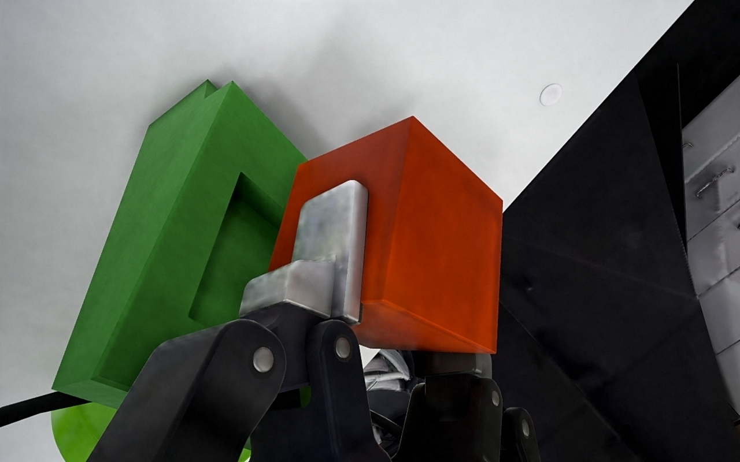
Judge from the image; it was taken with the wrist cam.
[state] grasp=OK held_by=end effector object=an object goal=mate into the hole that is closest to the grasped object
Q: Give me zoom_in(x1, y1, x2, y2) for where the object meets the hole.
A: zoom_in(80, 32, 510, 462)
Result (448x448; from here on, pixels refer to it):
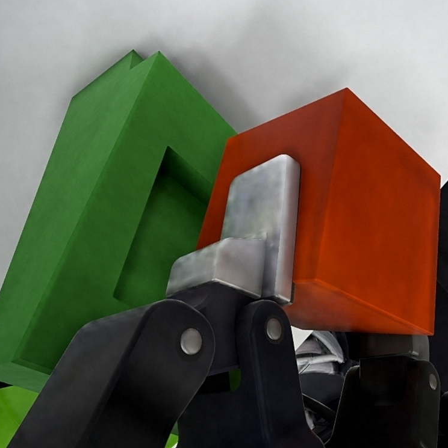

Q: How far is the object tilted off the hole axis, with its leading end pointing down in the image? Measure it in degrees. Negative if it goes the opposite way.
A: -5

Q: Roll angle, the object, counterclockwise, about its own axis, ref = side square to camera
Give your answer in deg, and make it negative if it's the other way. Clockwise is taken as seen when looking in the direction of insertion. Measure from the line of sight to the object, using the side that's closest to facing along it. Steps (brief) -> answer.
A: Across its leading end, its midline runs from [249, 311] to [280, 172]
Square to the camera, that would run from [279, 311] to [253, 164]
So it's rolled about 29° clockwise
Answer: -29

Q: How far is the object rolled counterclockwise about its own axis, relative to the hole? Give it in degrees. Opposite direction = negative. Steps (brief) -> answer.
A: Across its leading end, its midline runs from [249, 311] to [280, 172]
Matched to the hole, that would run from [241, 308] to [286, 177]
So it's rolled about 8° counterclockwise
Answer: 8

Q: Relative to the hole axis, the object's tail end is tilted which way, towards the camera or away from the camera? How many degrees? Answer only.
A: 15° towards

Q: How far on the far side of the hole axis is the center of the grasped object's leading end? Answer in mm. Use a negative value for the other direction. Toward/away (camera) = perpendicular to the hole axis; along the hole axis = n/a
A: 17.3
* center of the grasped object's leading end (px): [265, 237]
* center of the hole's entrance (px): [206, 255]
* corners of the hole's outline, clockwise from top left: [167, 144], [264, 230], [245, 366], [111, 297]
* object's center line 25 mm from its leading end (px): [320, 227]
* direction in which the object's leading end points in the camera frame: [-0.72, 0.17, 0.67]
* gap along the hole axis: 12.5 mm
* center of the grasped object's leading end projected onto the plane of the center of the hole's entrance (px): [237, 246]
